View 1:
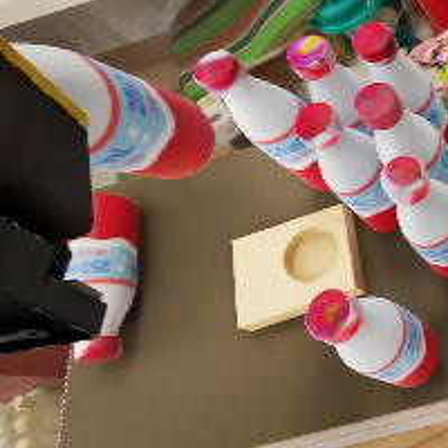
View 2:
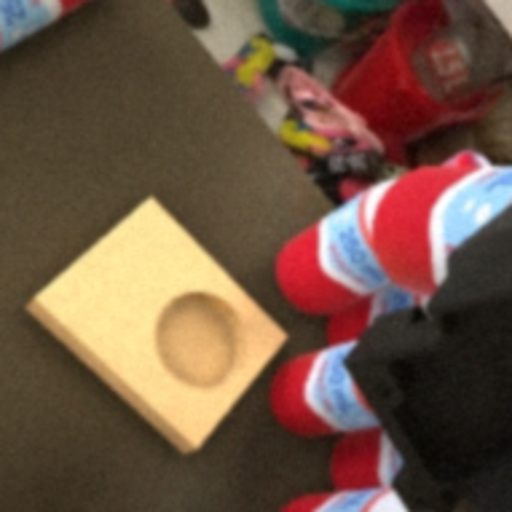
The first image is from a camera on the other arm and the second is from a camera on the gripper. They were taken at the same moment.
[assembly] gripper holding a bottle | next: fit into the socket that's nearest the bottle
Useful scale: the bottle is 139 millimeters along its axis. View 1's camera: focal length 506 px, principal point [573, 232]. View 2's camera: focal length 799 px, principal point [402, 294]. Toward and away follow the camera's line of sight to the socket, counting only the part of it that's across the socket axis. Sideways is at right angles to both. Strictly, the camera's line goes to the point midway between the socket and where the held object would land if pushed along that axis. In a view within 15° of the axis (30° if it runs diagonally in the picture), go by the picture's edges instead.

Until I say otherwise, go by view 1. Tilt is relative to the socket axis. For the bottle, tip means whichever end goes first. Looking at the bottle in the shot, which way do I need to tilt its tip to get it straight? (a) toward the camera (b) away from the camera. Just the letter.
a
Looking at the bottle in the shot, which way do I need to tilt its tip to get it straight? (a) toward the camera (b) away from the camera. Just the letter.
a
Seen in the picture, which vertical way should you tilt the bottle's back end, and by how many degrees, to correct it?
Up, 10°
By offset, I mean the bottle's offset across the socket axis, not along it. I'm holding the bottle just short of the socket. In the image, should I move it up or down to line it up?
down
